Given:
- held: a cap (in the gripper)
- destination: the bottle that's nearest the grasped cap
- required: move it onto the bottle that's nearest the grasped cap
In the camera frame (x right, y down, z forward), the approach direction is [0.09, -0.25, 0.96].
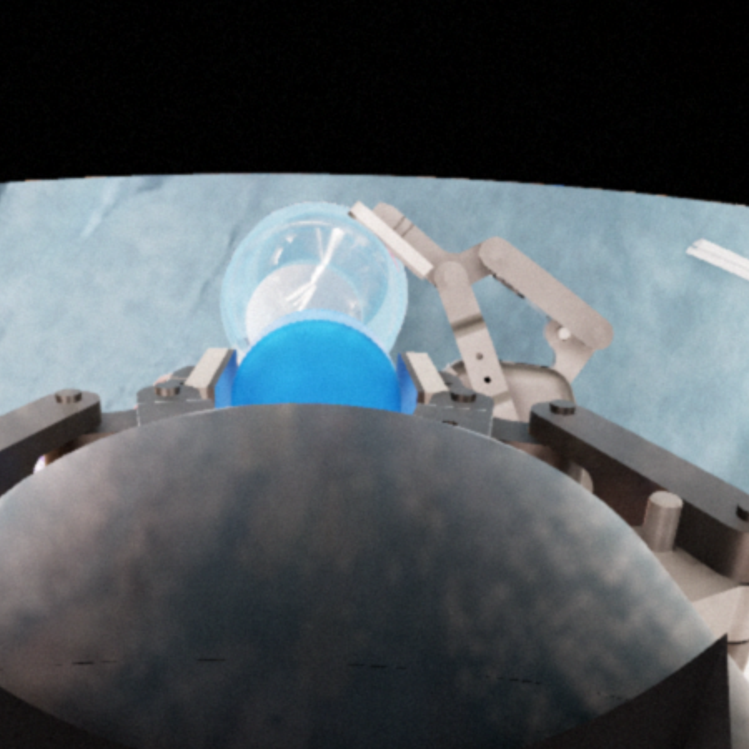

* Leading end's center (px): (316, 386)
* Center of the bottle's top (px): (304, 322)
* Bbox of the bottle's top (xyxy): [245, 264, 363, 380]
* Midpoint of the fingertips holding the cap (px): (316, 396)
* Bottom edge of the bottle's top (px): (303, 380)
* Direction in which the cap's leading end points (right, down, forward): [0.07, -0.25, 0.97]
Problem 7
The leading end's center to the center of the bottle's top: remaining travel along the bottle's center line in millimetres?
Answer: Can't tell exactly when looking along the axis: about 11 to 33 mm. A look from the side would help.
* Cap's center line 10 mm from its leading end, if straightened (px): (315, 396)
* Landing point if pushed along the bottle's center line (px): (319, 367)
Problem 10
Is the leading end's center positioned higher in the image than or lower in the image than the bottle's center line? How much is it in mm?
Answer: 12.9 mm lower
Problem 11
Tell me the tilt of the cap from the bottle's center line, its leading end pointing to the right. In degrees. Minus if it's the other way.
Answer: -1
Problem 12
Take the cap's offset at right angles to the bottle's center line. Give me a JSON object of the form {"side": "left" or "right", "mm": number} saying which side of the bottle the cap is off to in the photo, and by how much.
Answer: {"side": "right", "mm": 4.7}
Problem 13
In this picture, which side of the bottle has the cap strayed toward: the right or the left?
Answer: It has strayed toward the right.
